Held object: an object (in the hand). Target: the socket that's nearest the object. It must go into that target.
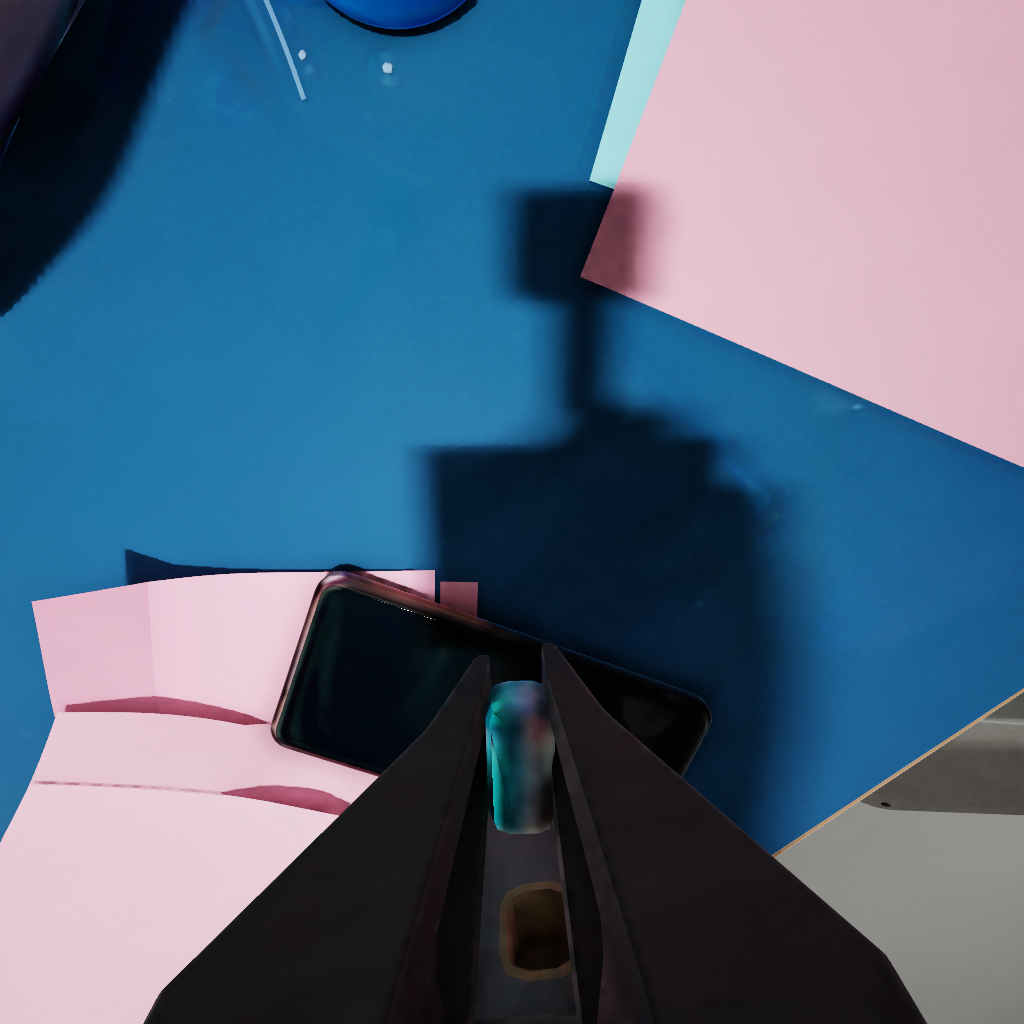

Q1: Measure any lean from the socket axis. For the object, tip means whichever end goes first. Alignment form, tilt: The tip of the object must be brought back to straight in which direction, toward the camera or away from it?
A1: The tip must be brought back 7° away from the camera.
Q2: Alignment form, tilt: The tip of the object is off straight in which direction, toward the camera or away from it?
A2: The tip is off straight by 7° toward the camera.
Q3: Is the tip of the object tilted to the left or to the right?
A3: The tip is tilted to the left.
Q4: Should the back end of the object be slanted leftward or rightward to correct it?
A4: It should be slanted leftward.
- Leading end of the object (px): (522, 814)
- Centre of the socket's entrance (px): (538, 926)
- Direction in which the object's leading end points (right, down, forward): [0.03, 1.00, 0.08]
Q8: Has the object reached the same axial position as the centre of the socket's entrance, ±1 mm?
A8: No
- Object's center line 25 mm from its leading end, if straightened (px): (508, 715)
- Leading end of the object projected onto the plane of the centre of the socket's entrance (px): (539, 927)
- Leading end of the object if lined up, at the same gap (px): (522, 814)
